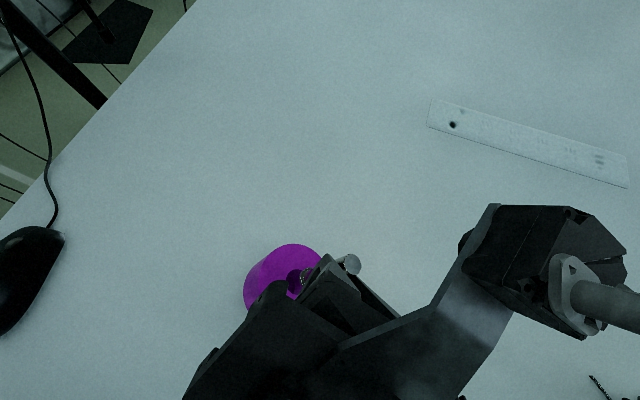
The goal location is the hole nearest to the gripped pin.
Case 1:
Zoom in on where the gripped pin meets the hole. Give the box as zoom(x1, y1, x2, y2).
zoom(260, 230, 370, 340)
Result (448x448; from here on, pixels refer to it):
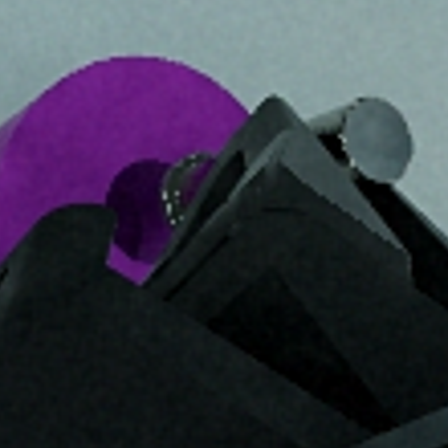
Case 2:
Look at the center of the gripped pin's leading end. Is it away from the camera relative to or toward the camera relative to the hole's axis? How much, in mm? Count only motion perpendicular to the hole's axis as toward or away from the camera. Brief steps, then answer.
Leading end at (200, 200), hole at (151, 210)
Gap along the axis ≈ 20.3 mm
Pushed straight in, it lands at (160, 215)
Its miss has a component of 6.9 px away from the camera
Scale that way ≈ 4.12 px/mm
Offset = 6.9 / 4.12 = 1.7 mm
=> away, 1.7 mm
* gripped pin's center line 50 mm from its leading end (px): (329, 156)
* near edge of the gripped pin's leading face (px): (161, 216)
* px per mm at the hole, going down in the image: 4.7
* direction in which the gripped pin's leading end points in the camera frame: [-0.47, 0.40, 0.79]
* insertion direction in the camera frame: [-0.47, 0.41, 0.78]
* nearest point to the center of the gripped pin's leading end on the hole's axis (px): (191, 195)
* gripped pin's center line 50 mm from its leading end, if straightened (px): (330, 152)
